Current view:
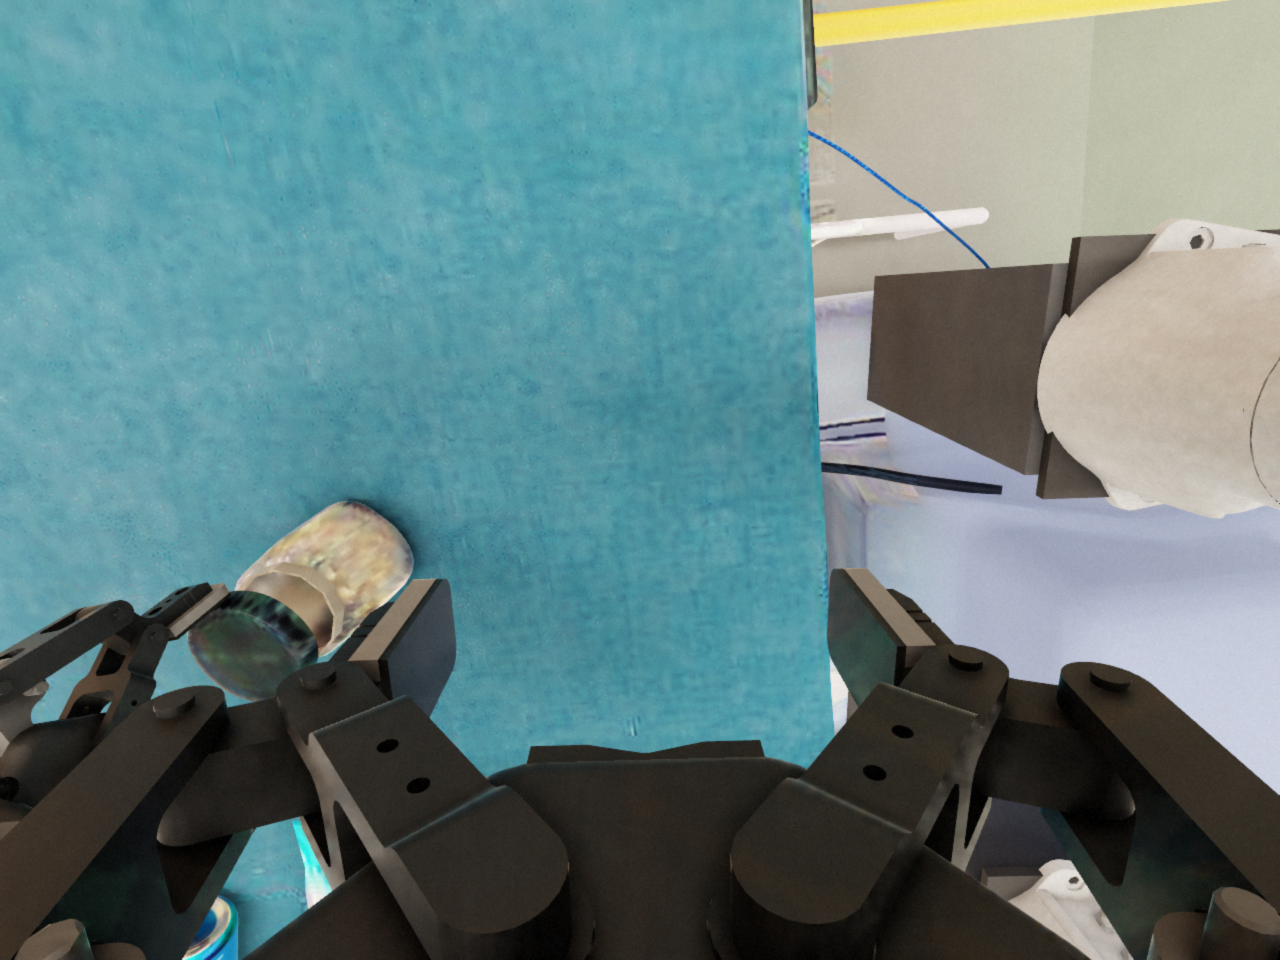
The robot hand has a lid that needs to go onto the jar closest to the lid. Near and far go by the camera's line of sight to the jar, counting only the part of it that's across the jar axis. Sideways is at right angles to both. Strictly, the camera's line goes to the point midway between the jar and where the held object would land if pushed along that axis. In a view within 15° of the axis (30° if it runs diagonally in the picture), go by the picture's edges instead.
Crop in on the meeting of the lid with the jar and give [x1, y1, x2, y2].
[130, 520, 360, 750]
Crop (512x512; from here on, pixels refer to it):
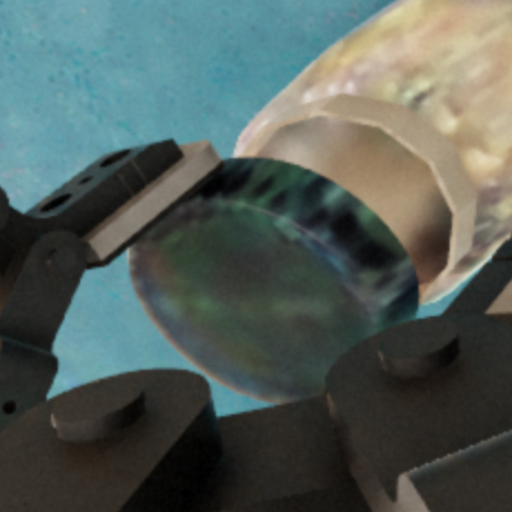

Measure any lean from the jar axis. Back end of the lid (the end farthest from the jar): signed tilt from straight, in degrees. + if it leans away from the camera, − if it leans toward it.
14°

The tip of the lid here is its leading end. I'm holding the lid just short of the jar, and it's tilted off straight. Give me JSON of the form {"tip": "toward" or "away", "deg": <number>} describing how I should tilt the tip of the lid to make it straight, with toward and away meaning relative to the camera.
{"tip": "away", "deg": 14}

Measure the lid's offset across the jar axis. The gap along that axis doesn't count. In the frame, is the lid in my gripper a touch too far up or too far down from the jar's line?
down

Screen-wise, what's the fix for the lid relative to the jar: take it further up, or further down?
Take it further up on the screen.

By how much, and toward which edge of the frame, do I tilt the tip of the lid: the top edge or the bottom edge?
2° toward the bottom edge

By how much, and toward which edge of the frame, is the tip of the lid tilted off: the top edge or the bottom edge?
2° toward the top edge

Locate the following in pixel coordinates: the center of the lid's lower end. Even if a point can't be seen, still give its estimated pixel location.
[295, 266]

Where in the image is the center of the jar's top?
[341, 218]

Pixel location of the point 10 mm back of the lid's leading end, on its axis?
[267, 294]

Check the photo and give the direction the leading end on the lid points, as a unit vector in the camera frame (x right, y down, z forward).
[0.17, -0.45, 0.88]

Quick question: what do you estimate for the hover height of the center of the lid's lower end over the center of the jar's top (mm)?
24.0 mm

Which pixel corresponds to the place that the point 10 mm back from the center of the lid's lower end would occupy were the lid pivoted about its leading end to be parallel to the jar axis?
[271, 288]

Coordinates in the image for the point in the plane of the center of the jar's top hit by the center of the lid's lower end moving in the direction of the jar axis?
[346, 219]

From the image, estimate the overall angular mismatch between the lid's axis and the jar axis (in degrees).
14°
